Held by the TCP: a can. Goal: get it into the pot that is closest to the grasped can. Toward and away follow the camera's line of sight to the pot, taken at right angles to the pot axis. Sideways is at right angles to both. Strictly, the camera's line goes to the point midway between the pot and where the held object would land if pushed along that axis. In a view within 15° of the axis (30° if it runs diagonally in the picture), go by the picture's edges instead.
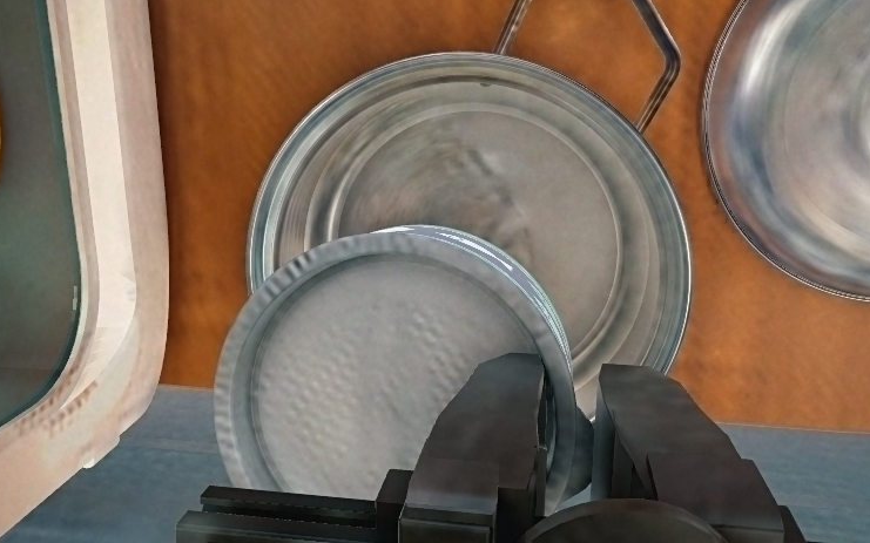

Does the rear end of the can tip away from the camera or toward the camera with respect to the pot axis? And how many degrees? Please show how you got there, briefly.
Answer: Leading end at (422, 374)
30 mm back along its center line: (390, 418)
If it were straight, that would be at (394, 438)
The difference has a component of 16.0 px toward the camera
At about 5.02 px/mm, that's 16.0 / 5.02 = 3.2 mm
Its rear end leans asin(3.2 / 30) = 6° that way, so its leading end points away from the camera
=> Toward, 6°

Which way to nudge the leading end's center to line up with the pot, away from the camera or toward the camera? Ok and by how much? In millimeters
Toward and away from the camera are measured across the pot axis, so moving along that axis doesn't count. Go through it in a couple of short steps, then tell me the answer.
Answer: Leading end at (422, 374), pot at (460, 284)
Gap along the axis ≈ 12.2 mm
Pushed straight in, it lands at (430, 354)
Its miss has a component of 75.7 px away from the camera
Scale that way ≈ 4.11 px/mm
Offset = 75.7 / 4.11 = 18.4 mm
=> Toward, 18.4 mm

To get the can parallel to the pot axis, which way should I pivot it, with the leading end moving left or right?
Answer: Left

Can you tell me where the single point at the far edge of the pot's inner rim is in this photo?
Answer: (382, 460)

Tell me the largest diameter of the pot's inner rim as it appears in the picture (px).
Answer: 435 px

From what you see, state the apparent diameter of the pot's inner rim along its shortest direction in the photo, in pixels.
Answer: 412 px

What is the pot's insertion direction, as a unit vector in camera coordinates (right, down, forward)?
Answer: [0.14, -0.24, 0.96]

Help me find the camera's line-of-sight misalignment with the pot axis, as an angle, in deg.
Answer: 17°

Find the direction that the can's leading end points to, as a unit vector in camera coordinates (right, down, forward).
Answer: [0.16, -0.12, 0.98]
